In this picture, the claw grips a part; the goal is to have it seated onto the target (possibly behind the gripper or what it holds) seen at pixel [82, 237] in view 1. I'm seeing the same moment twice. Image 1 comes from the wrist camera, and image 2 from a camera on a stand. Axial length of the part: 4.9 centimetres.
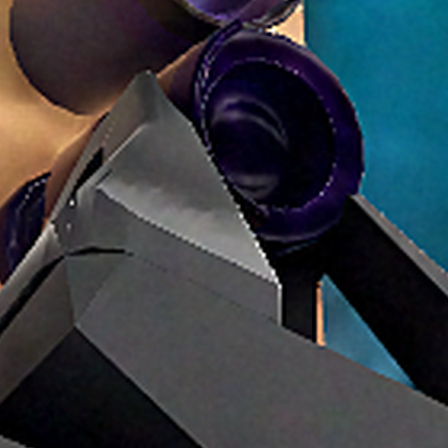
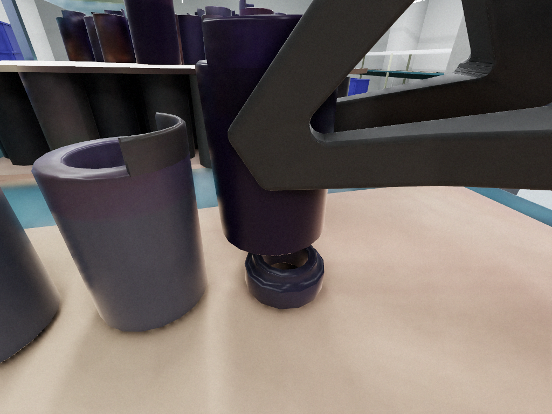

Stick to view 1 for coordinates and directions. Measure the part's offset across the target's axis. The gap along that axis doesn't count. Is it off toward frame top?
Yes
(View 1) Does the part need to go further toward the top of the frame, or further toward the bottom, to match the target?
Further toward the bottom
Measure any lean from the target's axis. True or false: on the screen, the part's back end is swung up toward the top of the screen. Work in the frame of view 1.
True
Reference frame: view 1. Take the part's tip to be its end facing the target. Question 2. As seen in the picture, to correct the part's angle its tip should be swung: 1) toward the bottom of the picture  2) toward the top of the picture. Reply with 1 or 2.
2
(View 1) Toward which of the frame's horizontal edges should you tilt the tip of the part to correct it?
Toward the top edge
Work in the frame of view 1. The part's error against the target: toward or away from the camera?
Away
